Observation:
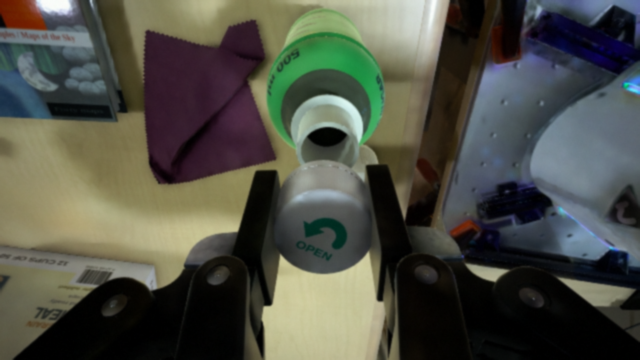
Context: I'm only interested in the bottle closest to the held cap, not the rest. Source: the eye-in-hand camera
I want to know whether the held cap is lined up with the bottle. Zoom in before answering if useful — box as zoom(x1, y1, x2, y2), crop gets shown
zoom(220, 110, 410, 300)
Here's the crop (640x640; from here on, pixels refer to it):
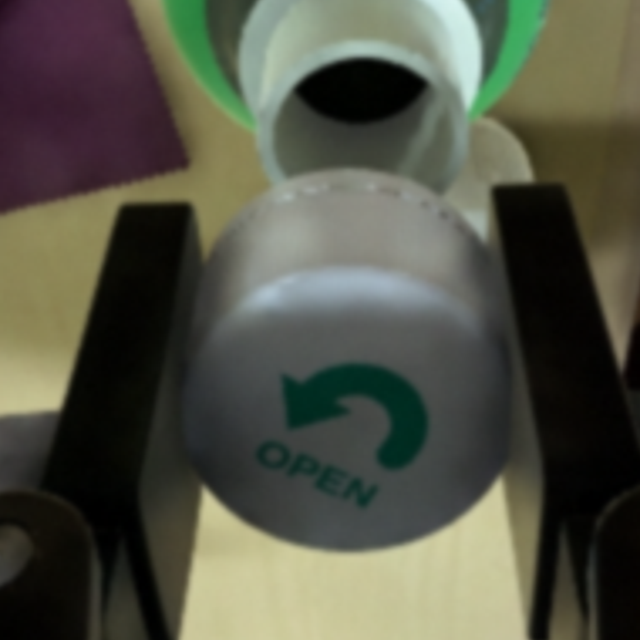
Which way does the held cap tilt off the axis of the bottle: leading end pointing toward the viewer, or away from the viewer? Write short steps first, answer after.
If it were straight, the held cap would be seen about 37° from end-on
It's seen about 29° from end-on
Its tail end leans 37 - 29 = 8° toward the viewer, so its leading end points away from the viewer
So: away
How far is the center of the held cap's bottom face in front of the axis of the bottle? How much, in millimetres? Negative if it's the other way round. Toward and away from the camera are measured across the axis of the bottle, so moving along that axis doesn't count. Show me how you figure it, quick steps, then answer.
Leading end at [348, 306], bottle at [362, 141]
Gap along the axis ≈ 23.7 mm
Pushed straight on, it lands at [346, 188]
Its miss has a component of 47.0 px away from the viewer
Scale that way ≈ 7.27 px/mm
Offset = 47.0 / 7.27 = 6.5 mm
So: -6.5
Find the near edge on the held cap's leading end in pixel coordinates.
[344, 167]
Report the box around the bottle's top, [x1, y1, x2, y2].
[255, 40, 470, 230]
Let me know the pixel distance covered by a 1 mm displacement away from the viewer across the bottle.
7.5
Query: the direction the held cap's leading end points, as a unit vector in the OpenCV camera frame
[0.01, -0.42, 0.91]
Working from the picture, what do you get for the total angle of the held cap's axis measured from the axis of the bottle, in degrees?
8°
